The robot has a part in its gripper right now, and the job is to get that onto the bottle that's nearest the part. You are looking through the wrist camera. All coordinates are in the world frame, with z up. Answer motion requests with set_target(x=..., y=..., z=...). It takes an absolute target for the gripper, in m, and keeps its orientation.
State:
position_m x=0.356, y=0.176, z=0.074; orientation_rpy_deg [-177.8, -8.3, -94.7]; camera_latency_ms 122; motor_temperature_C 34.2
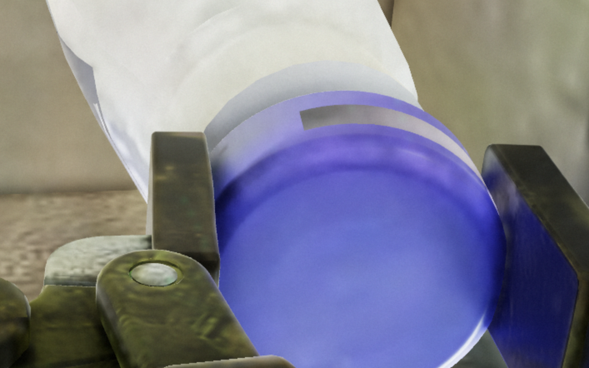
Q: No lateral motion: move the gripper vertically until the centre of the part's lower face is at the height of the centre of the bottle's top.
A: set_target(x=0.356, y=0.176, z=0.068)
